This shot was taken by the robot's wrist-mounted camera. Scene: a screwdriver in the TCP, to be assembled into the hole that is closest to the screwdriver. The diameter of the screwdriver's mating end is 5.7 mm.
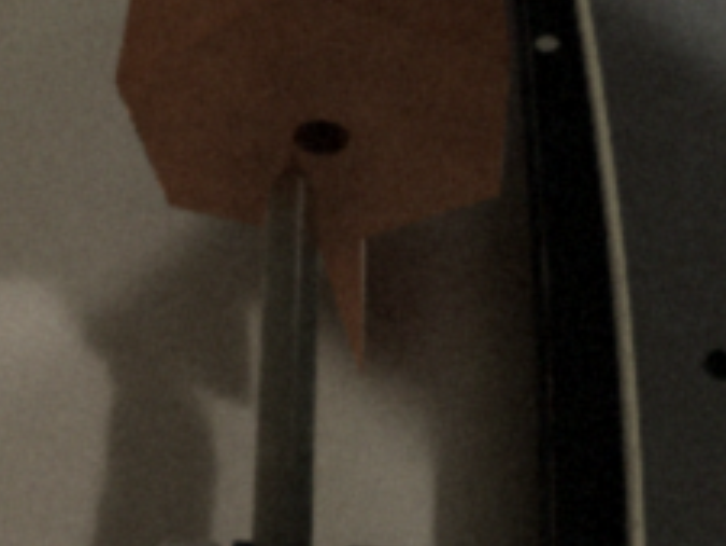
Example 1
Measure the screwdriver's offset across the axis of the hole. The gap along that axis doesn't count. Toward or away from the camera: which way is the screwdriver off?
Toward the camera
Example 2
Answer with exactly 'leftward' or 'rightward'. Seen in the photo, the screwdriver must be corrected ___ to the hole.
rightward
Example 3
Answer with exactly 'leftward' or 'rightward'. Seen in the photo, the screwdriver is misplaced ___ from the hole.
leftward
